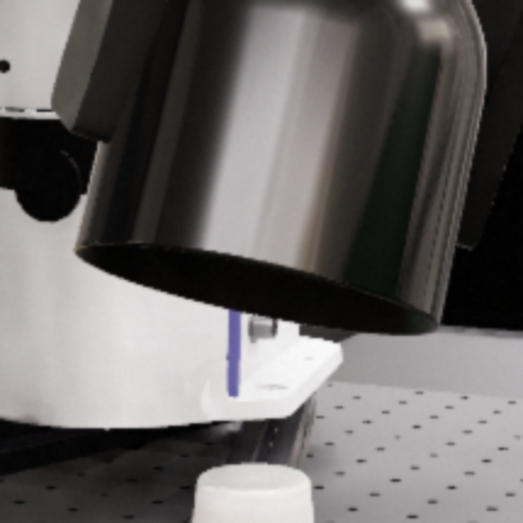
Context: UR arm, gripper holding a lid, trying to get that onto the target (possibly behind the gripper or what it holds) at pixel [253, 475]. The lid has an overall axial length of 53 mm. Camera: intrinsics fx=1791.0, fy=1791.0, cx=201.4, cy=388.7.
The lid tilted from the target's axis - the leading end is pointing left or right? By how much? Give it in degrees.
left, 12°
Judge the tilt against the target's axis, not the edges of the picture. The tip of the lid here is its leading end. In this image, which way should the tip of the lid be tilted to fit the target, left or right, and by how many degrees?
Right, 12 degrees
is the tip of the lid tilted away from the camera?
no
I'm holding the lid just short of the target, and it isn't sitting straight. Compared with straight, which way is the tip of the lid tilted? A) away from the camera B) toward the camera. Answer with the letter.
B
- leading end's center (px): [255, 292]
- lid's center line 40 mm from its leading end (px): [313, 22]
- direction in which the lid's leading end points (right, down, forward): [-0.21, 0.97, -0.08]
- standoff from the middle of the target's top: 26.8 mm
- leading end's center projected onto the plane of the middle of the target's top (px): [255, 475]
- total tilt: 20°
